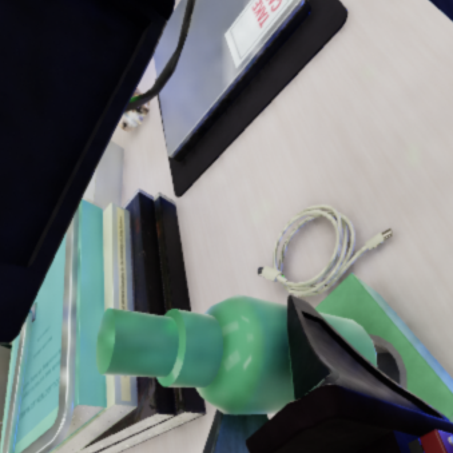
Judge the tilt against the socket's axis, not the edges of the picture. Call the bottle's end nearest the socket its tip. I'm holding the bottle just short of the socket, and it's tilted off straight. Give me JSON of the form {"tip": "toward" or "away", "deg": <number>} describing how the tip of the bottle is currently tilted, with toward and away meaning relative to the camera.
{"tip": "toward", "deg": 9}
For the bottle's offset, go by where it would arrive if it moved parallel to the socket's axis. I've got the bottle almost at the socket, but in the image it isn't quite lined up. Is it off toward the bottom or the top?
top
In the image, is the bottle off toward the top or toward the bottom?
Top
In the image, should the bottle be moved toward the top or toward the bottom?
Bottom
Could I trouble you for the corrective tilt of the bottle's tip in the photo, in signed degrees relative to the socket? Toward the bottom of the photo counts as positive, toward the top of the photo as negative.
+9°
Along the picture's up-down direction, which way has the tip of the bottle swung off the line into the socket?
Upward
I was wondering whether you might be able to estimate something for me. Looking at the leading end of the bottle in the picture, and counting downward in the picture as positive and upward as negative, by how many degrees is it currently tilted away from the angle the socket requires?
-9°
